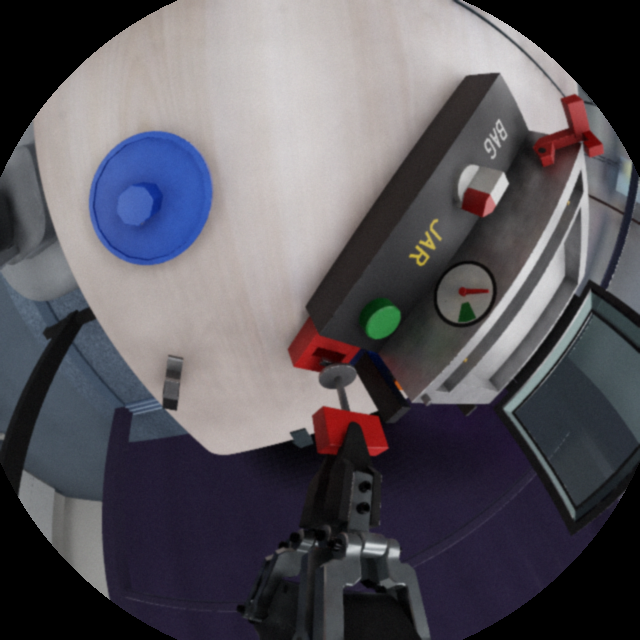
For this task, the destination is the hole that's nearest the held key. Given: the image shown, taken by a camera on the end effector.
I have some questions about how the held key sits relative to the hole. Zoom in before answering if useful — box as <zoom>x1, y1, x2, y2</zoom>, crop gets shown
<zoom>240, 310, 380, 450</zoom>
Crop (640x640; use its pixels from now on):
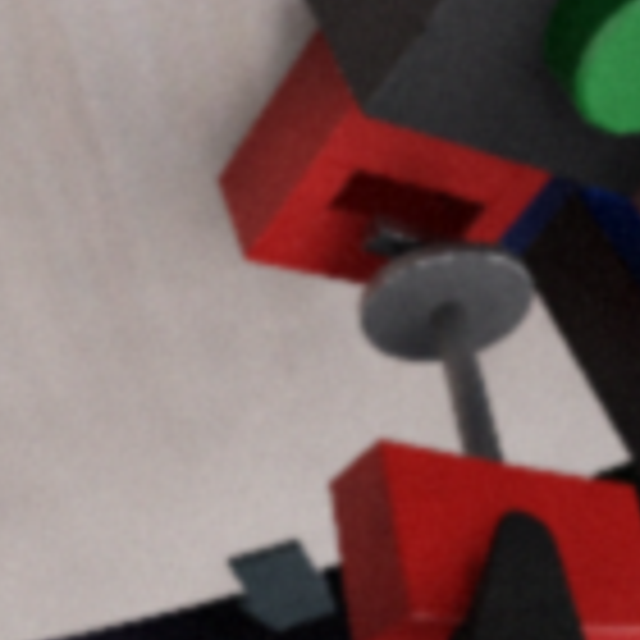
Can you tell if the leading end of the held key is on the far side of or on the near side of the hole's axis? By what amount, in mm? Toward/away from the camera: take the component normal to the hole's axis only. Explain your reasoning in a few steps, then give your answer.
Leading end at (429, 236), hole at (412, 206)
Gap along the axis ≈ 4.7 mm
Pushed straight in, it lands at (419, 216)
Its miss has a component of 11.6 px to the far side
Scale that way ≈ 4.06 px/mm
Offset = 11.6 / 4.06 = 2.9 mm
=> Far side, 2.9 mm
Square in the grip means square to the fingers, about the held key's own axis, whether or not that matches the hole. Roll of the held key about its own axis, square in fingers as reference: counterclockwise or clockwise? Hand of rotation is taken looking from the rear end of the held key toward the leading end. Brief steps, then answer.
Across its leading end, its midline runs from (367, 216) to (487, 256)
Square in the fingers, that would run from (363, 220) to (491, 251)
So it's rolled about 6° clockwise
=> Clockwise
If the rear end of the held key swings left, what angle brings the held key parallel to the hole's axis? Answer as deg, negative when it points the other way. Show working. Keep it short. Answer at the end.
Leading end at (429, 236)
30 mm back along its center line: (468, 396)
If it were straight, that would be at (505, 385)
The difference has a component of 37.4 px left
At about 7.23 px/mm, that's 37.4 / 7.23 = 5.2 mm
Its rear end leans asin(5.2 / 30) = 10° that way, so its leading end points right
=> -10
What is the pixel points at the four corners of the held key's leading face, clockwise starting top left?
(375, 206), (496, 247), (479, 264), (359, 225)
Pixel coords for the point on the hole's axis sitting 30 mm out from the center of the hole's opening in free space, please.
(485, 352)
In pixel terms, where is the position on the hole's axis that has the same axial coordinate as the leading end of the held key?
(422, 227)
